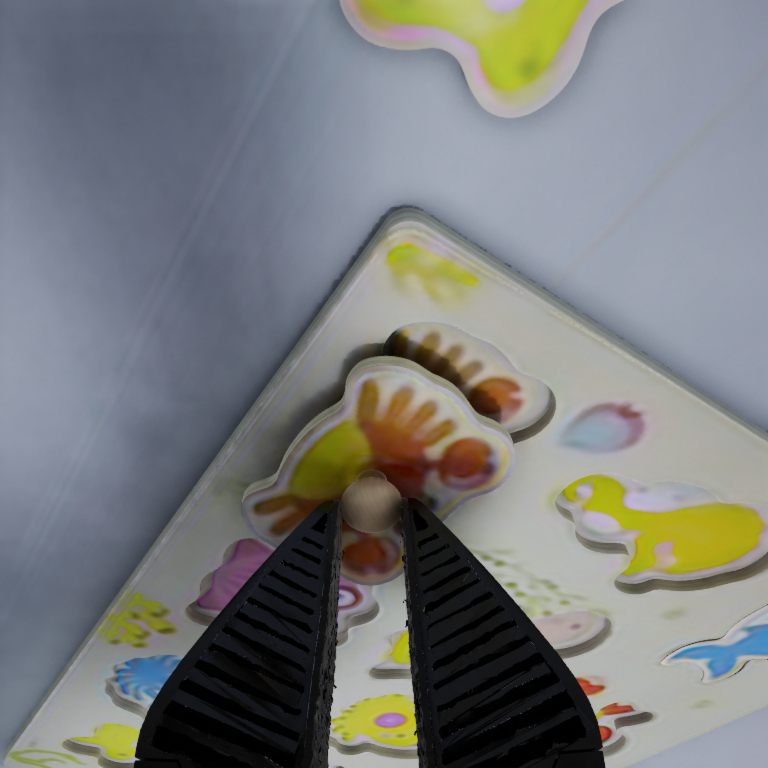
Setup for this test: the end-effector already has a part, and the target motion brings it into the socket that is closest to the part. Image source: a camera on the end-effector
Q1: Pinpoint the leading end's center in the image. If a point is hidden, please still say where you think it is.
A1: (376, 477)
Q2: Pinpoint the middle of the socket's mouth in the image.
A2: (418, 438)
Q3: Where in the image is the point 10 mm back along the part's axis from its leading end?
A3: (377, 508)
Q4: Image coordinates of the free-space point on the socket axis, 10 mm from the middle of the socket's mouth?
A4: (420, 469)
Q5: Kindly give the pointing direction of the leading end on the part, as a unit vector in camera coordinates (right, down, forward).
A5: [-0.02, -0.53, 0.85]
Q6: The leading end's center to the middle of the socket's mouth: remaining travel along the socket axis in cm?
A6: 0.81 cm
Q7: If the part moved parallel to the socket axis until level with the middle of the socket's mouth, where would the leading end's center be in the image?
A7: (377, 452)
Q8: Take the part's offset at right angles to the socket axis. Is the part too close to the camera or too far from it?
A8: Too far
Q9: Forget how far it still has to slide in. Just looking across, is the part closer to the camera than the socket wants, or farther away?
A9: farther away
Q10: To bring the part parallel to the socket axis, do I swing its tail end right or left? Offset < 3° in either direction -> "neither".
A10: neither
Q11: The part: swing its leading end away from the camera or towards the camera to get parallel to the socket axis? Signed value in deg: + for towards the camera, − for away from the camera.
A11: 8
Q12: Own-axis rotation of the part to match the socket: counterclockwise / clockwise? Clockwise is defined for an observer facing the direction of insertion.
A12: Counterclockwise
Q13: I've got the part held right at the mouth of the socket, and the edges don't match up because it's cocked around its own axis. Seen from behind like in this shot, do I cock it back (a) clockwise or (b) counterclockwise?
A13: b
